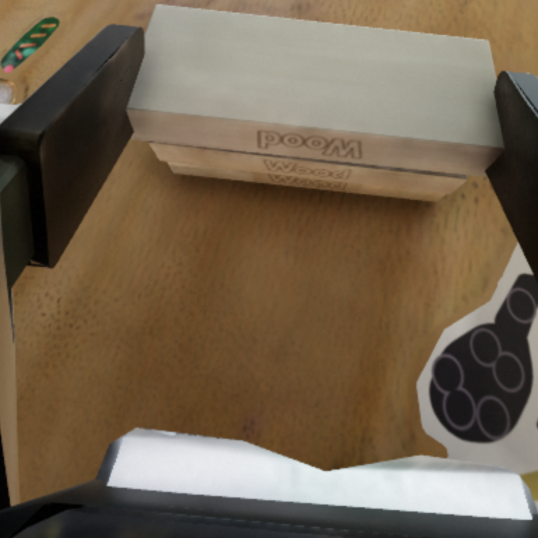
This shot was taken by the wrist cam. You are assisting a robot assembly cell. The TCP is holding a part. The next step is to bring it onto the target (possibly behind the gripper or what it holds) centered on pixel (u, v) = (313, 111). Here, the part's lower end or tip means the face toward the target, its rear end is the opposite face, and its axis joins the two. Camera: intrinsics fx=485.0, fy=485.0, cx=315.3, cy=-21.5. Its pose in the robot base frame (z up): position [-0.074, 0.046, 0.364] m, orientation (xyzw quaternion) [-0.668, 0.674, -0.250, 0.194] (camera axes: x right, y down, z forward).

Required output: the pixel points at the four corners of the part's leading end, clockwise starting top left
(165, 40), (468, 72), (485, 177), (131, 140)
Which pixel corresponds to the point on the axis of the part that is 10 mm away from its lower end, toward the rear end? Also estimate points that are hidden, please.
(317, 81)
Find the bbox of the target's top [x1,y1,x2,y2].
[145, 48, 470, 181]
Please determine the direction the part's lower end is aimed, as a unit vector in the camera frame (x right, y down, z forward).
[-0.08, 0.66, 0.75]
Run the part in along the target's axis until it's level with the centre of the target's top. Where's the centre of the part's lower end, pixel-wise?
(310, 119)
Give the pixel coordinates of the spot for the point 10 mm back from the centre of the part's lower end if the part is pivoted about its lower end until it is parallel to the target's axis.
(316, 85)
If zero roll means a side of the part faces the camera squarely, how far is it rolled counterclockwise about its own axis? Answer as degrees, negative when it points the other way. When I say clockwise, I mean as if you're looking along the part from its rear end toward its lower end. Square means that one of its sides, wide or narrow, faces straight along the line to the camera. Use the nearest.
+4
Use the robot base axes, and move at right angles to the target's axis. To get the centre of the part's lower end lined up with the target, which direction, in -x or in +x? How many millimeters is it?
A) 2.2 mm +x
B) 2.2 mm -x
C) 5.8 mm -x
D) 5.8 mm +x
A
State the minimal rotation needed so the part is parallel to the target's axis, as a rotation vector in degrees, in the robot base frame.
[-1, -5, 0]
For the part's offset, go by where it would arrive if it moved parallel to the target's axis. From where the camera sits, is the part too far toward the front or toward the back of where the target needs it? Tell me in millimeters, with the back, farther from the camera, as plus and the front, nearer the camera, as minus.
-2.3 mm
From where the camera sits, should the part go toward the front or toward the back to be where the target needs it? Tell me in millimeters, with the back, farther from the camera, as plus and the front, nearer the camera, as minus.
+2.3 mm
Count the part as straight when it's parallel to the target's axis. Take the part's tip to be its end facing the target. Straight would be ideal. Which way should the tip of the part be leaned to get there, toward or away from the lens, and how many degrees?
Away from the lens, 5°
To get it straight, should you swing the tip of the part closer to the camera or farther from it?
farther
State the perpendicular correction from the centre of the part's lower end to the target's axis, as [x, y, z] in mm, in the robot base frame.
[2.2, -0.6, 0.0]
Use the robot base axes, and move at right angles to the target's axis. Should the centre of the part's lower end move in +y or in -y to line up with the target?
-y
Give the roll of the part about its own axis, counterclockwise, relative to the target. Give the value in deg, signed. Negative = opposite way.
+1
